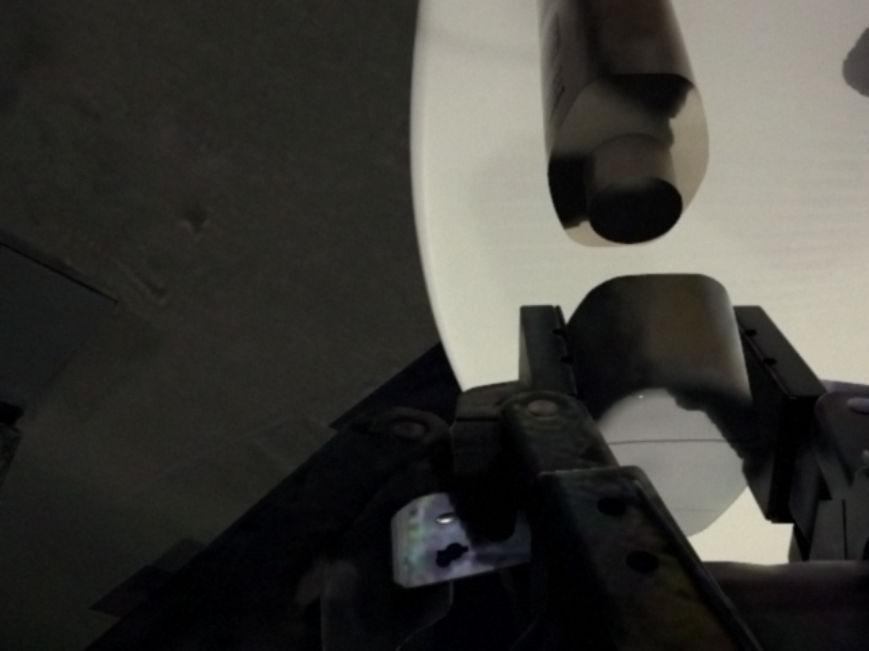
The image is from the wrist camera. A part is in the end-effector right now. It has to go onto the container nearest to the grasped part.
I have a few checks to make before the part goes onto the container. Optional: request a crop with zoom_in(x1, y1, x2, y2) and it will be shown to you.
zoom_in(419, 100, 869, 550)
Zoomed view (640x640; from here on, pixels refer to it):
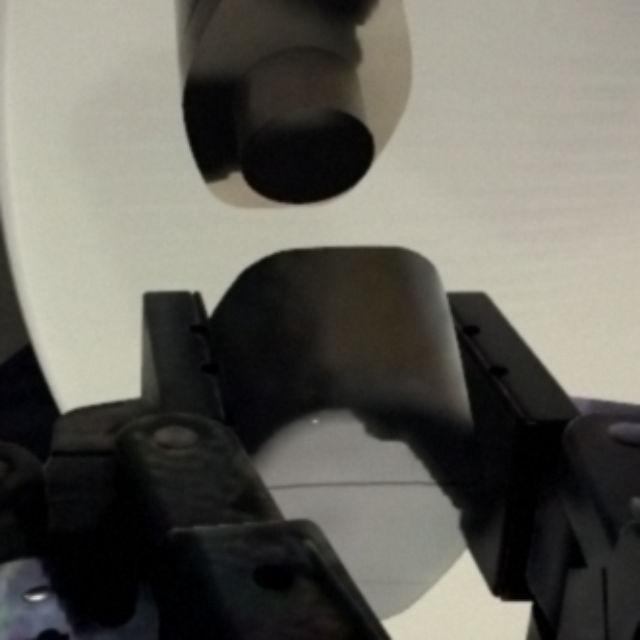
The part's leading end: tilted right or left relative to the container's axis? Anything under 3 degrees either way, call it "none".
none
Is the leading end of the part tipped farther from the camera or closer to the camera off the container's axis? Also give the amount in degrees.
0 degrees
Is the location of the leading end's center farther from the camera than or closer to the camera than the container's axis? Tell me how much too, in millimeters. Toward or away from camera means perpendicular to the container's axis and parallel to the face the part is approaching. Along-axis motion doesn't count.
farther, 4 mm
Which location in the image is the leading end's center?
(317, 372)
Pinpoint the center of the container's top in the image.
(308, 157)
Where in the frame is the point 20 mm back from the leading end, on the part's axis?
(343, 512)
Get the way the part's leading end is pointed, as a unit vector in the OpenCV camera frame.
[0.01, -0.76, 0.65]
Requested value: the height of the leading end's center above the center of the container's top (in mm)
33 mm
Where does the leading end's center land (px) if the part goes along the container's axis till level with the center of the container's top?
(287, 183)
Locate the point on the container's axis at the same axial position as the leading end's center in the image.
(342, 348)
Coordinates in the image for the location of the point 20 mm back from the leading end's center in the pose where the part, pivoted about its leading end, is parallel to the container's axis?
(340, 513)
